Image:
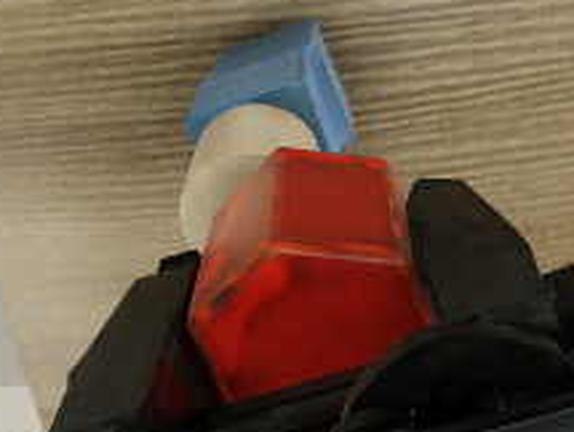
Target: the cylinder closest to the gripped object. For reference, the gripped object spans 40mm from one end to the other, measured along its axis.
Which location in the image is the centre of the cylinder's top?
[250, 218]
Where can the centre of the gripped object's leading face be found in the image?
[315, 231]
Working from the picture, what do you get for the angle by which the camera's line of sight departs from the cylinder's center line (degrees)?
26°
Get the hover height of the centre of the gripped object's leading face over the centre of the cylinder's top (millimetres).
0.7 mm
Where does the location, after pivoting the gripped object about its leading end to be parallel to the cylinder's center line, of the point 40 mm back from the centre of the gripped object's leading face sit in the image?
[317, 341]
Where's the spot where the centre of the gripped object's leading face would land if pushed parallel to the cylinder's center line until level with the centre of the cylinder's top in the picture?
[315, 230]
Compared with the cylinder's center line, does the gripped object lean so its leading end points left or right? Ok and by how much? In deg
0°
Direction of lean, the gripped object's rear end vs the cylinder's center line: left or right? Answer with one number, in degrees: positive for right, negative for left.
0
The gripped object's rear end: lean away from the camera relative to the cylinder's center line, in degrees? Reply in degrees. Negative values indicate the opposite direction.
0
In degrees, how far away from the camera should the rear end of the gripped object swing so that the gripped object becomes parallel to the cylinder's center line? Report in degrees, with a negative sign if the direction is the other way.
0
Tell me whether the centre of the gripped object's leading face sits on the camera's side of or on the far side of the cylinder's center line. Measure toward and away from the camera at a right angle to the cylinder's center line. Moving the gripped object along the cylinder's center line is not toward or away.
far side
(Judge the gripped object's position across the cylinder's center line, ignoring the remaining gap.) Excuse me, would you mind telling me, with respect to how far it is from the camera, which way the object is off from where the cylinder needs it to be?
Too far from the camera
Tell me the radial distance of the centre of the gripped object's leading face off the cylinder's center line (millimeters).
12.9 mm
